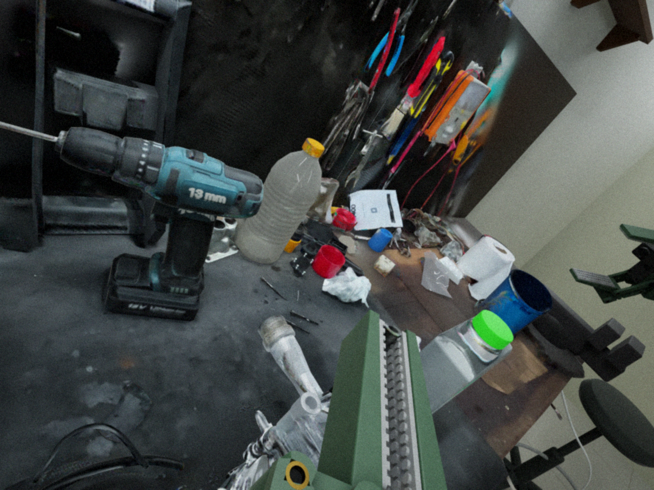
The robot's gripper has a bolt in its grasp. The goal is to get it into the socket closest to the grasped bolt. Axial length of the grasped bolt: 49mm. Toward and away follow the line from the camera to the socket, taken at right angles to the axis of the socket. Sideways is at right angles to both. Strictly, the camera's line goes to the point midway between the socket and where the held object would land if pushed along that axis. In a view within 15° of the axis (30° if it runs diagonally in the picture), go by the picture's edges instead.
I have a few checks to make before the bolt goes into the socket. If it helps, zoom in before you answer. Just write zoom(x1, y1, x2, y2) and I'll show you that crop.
zoom(290, 350, 390, 450)
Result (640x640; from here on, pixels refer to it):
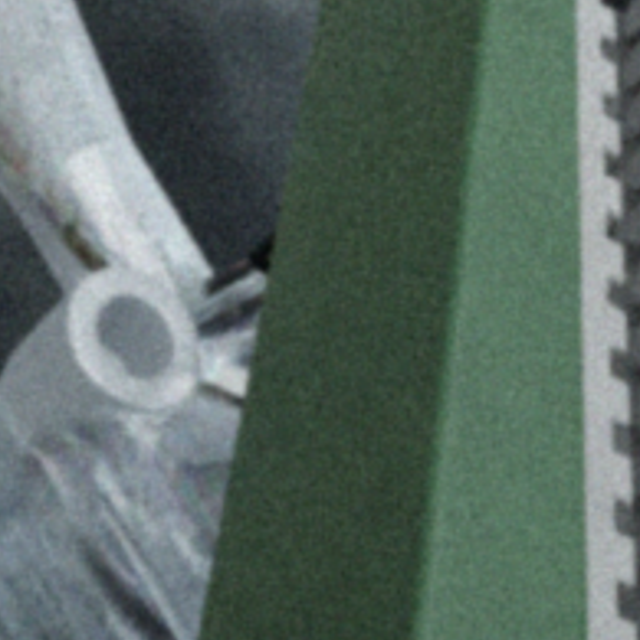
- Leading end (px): (277, 272)
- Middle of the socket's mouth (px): (136, 335)
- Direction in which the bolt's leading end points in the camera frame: [-0.50, 0.72, 0.47]
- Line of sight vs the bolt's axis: 46 degrees
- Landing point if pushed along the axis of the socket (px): (197, 354)
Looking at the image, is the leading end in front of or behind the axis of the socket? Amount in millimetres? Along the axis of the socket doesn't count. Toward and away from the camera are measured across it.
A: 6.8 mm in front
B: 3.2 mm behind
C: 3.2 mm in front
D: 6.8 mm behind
B
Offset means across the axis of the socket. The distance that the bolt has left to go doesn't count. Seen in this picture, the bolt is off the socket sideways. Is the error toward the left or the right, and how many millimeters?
Toward the right, 4.3 mm
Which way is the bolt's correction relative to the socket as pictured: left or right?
Left
